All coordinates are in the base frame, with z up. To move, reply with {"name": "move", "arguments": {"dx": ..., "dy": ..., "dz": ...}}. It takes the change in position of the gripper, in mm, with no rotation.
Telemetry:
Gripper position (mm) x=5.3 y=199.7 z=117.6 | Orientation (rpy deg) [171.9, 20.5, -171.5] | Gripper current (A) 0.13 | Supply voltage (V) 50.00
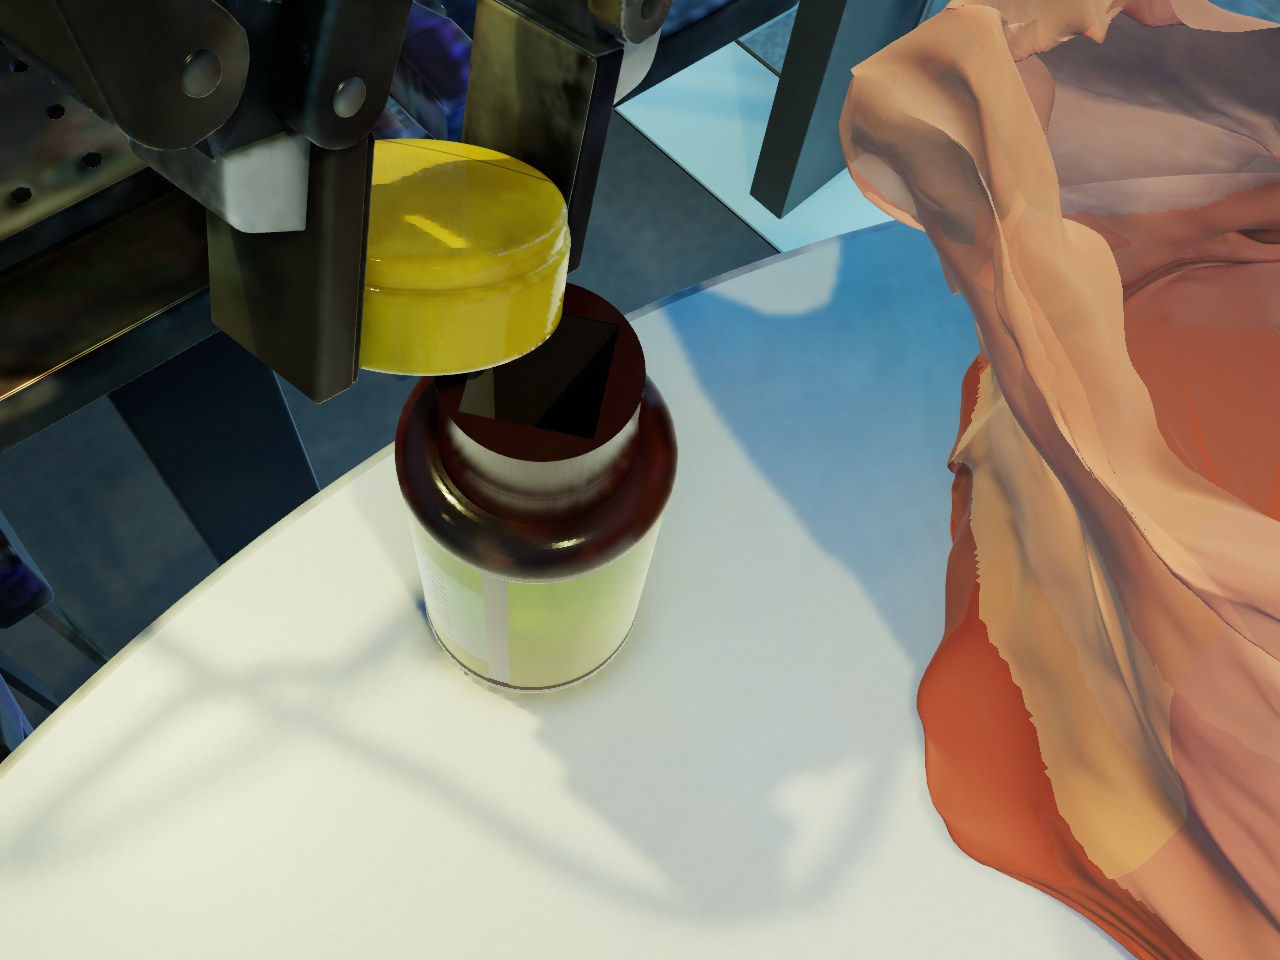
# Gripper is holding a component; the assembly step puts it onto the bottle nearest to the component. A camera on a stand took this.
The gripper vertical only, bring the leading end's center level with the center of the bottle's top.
{"name": "move", "arguments": {"dx": 0.0, "dy": 0.0, "dz": -15.3}}
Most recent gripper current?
0.13 A
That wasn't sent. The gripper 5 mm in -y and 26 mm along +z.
{"name": "move", "arguments": {"dx": 0.0, "dy": -5.0, "dz": 26.0}}
